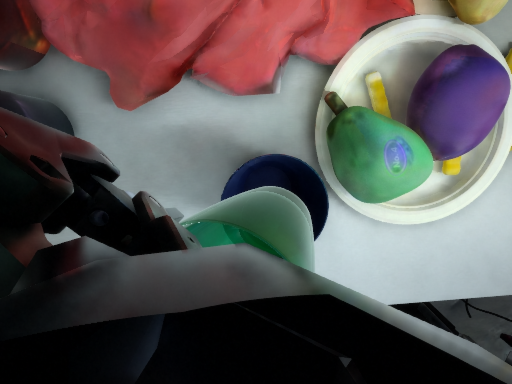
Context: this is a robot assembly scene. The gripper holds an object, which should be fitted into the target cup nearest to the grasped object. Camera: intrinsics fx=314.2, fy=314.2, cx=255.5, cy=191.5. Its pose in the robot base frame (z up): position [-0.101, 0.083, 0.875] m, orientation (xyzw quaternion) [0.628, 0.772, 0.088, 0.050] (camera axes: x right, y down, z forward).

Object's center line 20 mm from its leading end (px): (265, 235)
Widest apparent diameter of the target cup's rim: 106 px
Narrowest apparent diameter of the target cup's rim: 101 px
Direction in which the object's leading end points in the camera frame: [0.31, -0.36, 0.88]
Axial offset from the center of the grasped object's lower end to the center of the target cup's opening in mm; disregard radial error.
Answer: Unclear at this size: probably 1 to 25 mm. A closer look would settle it.
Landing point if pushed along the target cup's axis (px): (271, 214)
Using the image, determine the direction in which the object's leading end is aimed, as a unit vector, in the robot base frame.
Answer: [-0.24, 0.30, -0.92]
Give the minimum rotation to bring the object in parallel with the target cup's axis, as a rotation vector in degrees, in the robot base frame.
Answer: [-18, -14, 0]
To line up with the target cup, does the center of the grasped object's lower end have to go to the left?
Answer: No
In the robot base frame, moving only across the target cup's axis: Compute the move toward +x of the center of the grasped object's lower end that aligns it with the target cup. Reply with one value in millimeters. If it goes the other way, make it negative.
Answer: -5
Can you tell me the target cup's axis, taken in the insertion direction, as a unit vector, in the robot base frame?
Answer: [0.00, 0.00, -1.00]
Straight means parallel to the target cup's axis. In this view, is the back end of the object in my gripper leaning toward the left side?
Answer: Yes
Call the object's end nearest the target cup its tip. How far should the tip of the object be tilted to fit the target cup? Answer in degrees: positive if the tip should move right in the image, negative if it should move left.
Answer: -22°
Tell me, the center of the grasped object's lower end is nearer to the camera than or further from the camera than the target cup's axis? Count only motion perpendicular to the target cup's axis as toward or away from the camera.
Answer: Further
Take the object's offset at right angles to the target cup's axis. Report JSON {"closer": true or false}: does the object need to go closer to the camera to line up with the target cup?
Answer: {"closer": true}
